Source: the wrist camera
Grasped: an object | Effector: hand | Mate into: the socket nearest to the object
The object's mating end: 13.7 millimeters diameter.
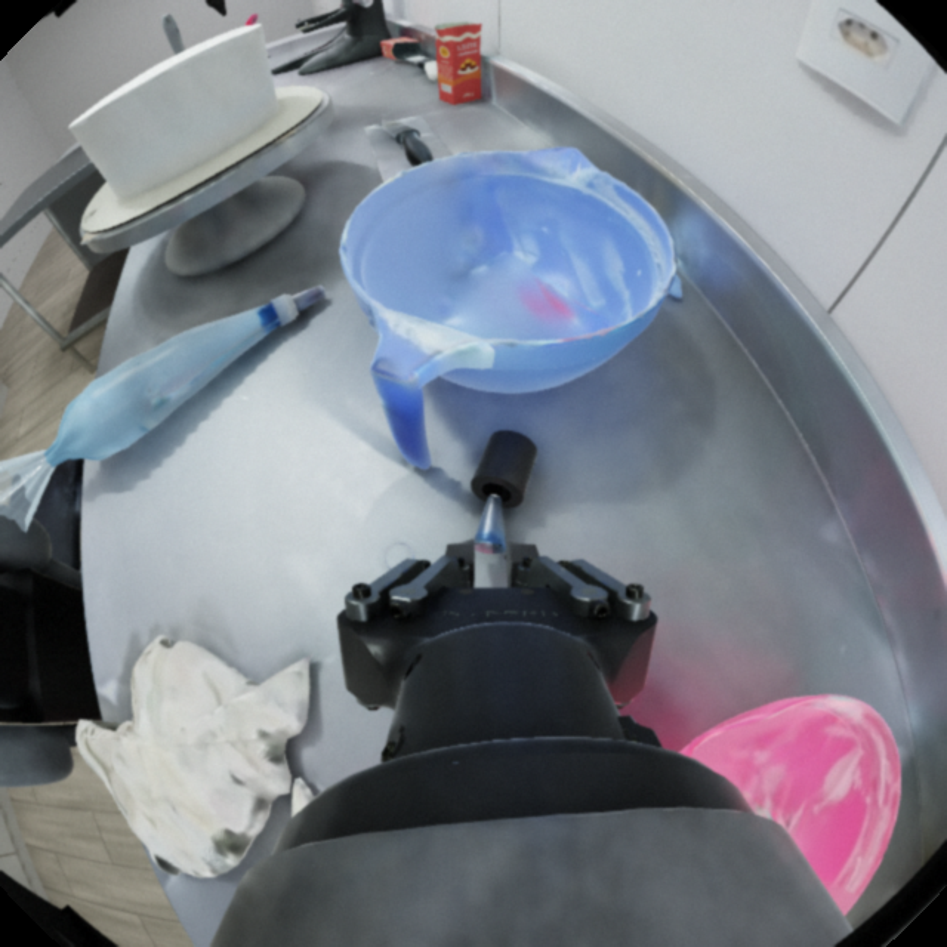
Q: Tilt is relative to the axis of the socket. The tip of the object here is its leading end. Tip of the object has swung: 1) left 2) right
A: 1
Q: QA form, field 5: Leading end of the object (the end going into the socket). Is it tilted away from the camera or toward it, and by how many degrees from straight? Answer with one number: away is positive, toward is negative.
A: -6°
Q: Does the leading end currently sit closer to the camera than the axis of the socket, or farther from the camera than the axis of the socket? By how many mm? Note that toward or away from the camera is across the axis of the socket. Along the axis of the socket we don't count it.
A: 0 mm
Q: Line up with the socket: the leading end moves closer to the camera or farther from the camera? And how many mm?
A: 0 mm
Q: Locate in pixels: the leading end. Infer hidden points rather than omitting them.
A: (495, 495)
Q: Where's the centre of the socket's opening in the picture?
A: (496, 492)
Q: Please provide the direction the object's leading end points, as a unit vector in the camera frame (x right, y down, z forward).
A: [0.12, -0.88, 0.46]
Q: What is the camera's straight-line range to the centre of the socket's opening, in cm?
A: 23.6 cm
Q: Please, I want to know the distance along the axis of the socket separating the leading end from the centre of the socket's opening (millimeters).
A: 2
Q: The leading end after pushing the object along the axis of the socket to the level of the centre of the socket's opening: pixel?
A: (496, 492)
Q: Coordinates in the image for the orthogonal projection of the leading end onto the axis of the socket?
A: (495, 495)
